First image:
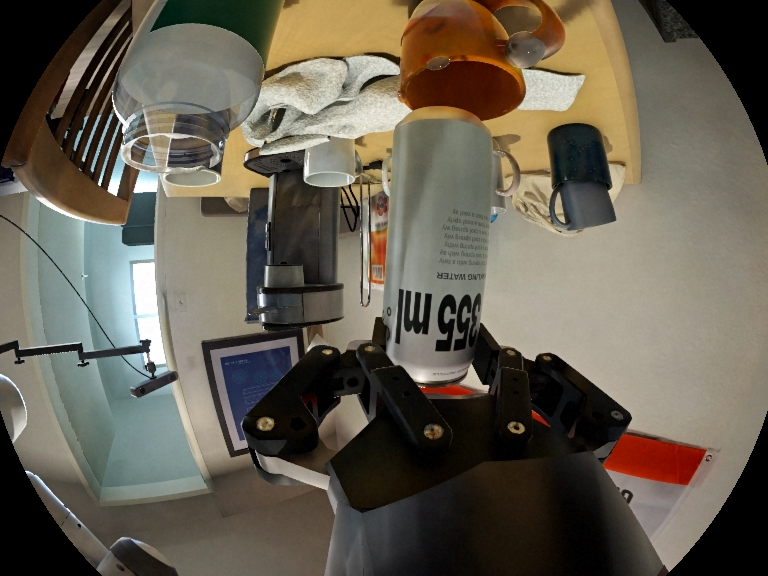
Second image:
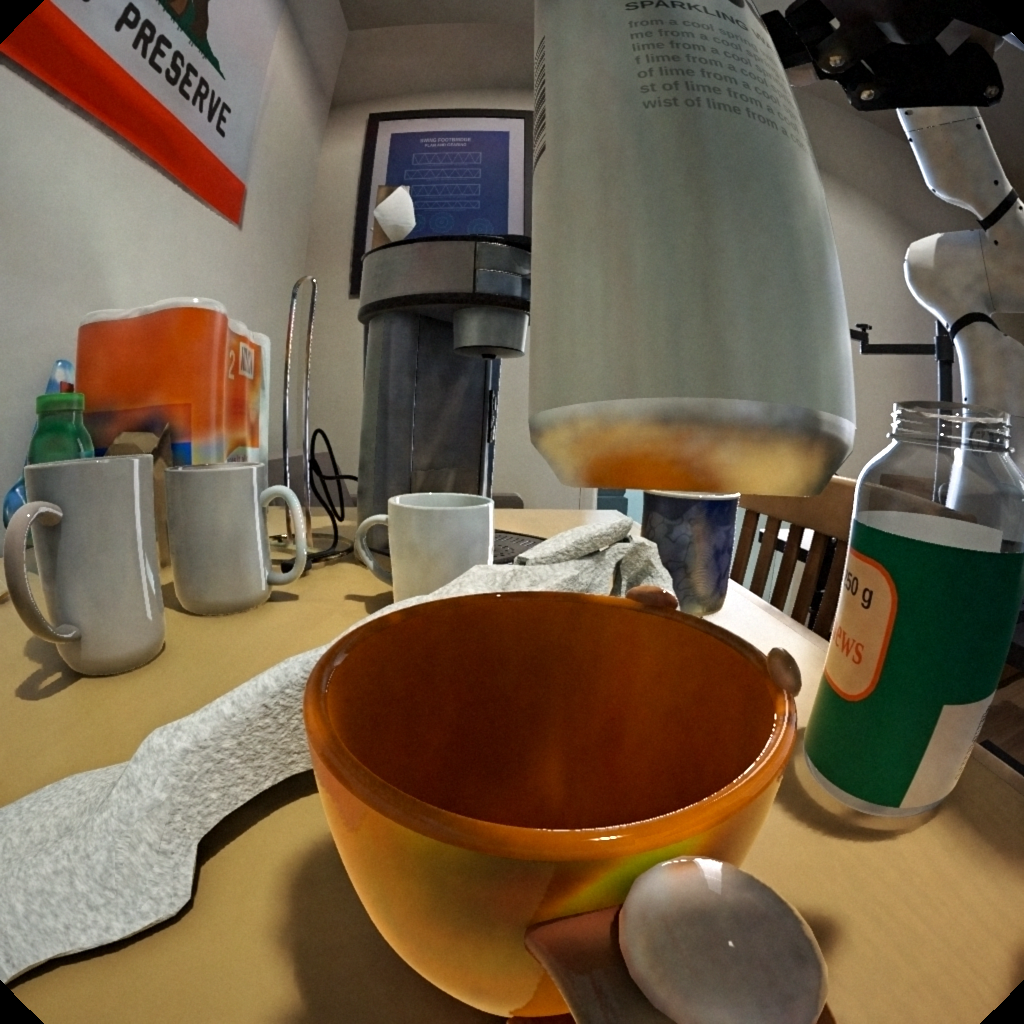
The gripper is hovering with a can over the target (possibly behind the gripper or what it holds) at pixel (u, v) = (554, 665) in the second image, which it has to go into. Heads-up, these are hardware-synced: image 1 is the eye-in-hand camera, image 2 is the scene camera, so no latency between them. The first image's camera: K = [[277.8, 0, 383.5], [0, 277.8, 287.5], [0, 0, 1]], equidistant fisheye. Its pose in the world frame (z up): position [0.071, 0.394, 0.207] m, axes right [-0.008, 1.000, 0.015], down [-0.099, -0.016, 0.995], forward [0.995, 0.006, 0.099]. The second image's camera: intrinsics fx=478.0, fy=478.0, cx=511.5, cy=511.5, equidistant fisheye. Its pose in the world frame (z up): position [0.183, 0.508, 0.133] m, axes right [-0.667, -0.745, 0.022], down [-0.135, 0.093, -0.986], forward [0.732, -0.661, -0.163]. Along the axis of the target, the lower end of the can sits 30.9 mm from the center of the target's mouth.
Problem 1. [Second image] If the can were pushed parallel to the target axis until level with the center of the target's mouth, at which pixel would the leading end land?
[672, 653]
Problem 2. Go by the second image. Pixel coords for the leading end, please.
[690, 492]
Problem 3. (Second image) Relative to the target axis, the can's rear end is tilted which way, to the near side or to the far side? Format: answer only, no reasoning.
Far side
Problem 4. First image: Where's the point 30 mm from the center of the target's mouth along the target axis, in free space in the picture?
[468, 132]
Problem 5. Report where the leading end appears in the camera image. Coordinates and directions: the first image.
[443, 122]
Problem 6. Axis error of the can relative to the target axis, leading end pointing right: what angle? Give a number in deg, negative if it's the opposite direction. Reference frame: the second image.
1
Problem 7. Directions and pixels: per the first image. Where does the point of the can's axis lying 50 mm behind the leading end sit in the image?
[440, 202]
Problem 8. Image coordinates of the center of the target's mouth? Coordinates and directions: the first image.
[463, 95]
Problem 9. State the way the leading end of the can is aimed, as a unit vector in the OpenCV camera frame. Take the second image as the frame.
[-0.03, 1.00, 0.06]
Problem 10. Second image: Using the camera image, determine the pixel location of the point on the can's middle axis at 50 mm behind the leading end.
[682, 234]
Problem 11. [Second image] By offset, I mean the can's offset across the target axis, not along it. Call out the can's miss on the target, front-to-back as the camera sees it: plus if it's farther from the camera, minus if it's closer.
+9.2 mm
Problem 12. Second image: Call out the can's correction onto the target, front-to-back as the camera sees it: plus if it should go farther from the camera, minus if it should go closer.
-9.2 mm
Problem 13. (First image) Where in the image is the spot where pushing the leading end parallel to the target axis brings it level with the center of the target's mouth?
[439, 82]
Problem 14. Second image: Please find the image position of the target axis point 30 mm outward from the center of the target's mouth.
[562, 496]
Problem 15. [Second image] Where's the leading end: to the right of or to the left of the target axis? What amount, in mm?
Right, 21.5 mm
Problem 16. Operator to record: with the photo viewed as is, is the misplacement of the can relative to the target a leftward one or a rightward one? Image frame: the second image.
Rightward
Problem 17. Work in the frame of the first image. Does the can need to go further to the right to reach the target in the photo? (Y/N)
Y
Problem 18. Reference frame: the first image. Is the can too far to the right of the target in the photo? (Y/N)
N
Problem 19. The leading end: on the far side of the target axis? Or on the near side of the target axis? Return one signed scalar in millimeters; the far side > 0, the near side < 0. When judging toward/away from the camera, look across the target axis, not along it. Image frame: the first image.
-17.9
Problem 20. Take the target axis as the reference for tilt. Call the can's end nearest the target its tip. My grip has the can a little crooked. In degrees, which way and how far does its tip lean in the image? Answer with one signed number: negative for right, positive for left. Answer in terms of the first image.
-5°
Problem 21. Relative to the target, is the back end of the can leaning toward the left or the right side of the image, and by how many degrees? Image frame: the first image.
Toward the left side, 5 degrees
